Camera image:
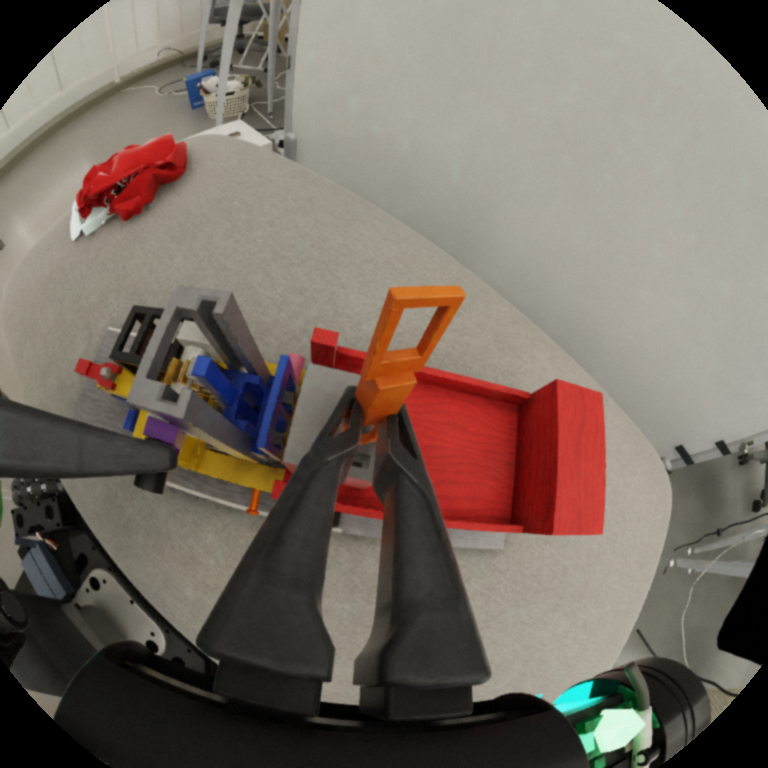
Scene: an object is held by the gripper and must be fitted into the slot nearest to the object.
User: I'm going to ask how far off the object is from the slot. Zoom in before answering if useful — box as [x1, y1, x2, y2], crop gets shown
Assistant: [310, 370, 430, 490]
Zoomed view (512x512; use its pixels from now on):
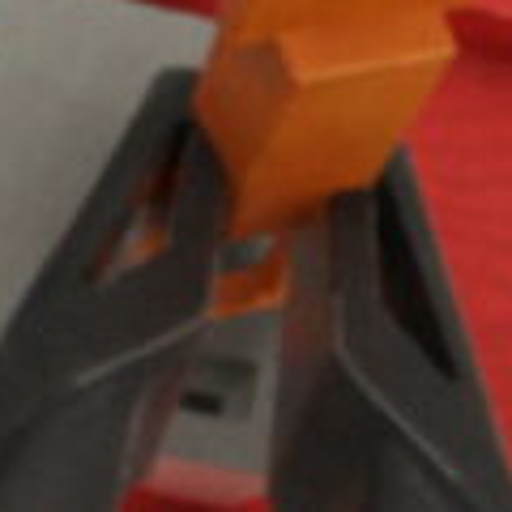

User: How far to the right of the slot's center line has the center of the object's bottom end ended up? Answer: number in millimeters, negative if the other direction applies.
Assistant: 3.7

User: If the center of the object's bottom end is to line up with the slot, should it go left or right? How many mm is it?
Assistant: 3.7 mm left

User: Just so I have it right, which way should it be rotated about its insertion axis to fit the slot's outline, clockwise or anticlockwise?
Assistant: Clockwise

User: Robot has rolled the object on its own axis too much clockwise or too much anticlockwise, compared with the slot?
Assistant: anticlockwise

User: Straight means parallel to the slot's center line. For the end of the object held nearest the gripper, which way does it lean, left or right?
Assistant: right

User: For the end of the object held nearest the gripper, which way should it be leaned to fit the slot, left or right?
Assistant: left

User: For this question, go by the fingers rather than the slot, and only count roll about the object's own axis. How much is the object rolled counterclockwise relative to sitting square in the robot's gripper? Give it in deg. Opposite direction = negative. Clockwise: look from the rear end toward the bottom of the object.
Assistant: 28

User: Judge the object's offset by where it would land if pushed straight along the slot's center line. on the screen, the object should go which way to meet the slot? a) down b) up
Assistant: a

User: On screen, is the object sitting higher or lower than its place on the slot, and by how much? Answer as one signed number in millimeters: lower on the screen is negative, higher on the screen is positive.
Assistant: +5.7 mm

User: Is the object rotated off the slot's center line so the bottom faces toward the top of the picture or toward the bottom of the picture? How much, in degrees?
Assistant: 10° down
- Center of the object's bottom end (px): (202, 305)
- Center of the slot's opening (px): (156, 372)
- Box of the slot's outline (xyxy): [50, 321, 260, 422]
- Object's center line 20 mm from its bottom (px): (250, 206)
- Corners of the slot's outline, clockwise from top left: (63, 321), (260, 364), (249, 422), (50, 380)
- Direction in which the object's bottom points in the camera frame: [-0.24, 0.51, 0.82]
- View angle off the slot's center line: 9°

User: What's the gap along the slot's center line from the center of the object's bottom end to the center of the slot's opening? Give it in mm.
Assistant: Unclear from nearly end-on: about 0 to 6 mm. A look from the side would help.
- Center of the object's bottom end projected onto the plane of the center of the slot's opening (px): (200, 309)
